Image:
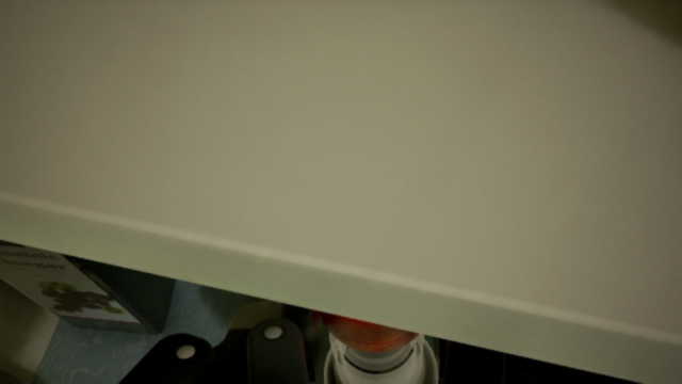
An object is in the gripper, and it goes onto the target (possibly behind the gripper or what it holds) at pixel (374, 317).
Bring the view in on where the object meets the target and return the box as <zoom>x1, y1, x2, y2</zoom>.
<zoom>250, 170, 460, 380</zoom>
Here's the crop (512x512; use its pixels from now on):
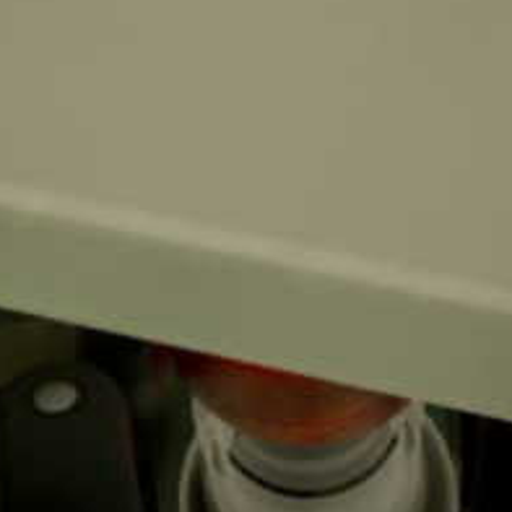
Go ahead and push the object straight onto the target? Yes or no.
No. Shift the object 4.1 mm away from the camera. Then slide it straight on.
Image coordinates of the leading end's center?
(304, 305)
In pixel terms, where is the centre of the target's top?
(303, 359)
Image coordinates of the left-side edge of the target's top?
(201, 368)
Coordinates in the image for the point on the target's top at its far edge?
(293, 263)
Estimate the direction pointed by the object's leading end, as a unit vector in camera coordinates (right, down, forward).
[0.06, 0.48, 0.88]
